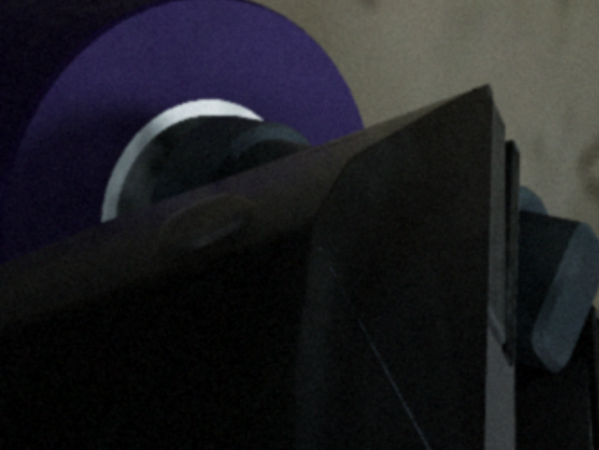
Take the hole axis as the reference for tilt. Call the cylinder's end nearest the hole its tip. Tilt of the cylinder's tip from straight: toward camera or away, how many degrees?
Toward, 15°

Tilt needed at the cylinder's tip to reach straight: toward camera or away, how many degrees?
Away, 15°

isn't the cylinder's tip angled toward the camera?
yes

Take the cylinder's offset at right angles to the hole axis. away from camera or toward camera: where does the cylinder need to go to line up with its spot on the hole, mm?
away from camera, 3 mm

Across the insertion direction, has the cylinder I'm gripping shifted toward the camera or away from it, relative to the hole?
It has shifted toward the camera.
